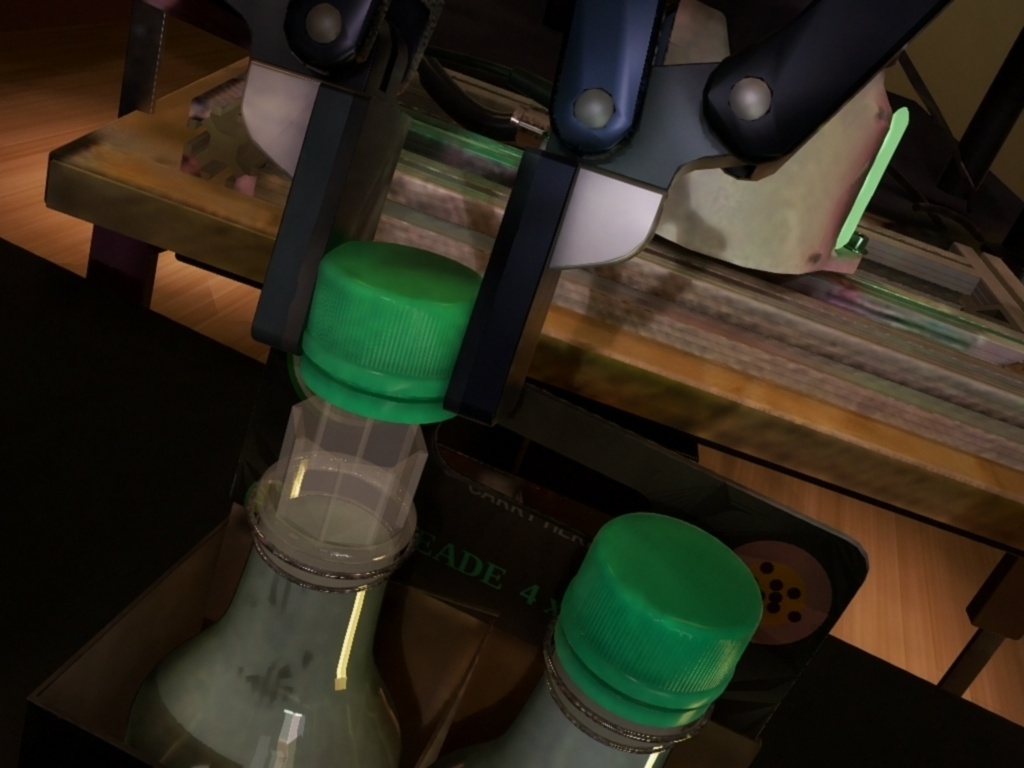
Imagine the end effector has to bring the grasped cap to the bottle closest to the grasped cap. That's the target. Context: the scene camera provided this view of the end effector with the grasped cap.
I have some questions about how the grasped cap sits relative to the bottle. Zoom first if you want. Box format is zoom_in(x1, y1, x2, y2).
zoom_in(190, 200, 530, 540)
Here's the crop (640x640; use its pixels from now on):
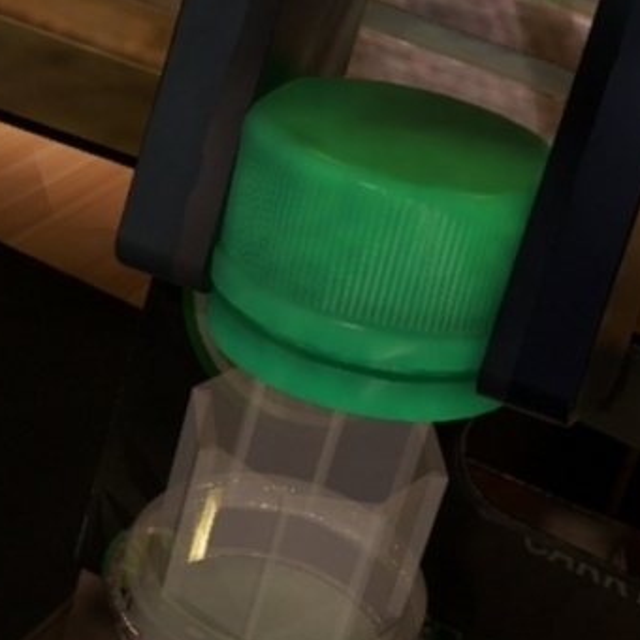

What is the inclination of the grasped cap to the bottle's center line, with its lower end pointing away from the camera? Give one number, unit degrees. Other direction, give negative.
-6

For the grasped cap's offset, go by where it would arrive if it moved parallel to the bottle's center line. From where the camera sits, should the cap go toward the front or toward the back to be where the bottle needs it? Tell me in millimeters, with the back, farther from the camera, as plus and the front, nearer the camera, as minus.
-4.0 mm

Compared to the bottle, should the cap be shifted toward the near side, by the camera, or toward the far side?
Toward the near side, 4.0 mm.

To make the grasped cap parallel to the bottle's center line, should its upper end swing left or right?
Right

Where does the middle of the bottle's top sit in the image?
[321, 433]

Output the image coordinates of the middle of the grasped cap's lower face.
[365, 346]

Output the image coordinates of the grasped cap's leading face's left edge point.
[208, 309]

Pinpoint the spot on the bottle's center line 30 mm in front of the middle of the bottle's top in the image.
[423, 93]

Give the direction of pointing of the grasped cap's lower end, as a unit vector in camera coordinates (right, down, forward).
[-0.25, 0.89, 0.38]

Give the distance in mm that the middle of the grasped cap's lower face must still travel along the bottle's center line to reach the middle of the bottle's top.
6.4 mm

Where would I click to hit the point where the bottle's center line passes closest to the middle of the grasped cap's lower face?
[341, 366]

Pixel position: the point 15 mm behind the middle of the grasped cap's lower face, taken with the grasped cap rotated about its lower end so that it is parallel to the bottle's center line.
[416, 180]

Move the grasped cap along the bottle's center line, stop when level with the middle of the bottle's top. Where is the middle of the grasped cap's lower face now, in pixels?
[345, 412]
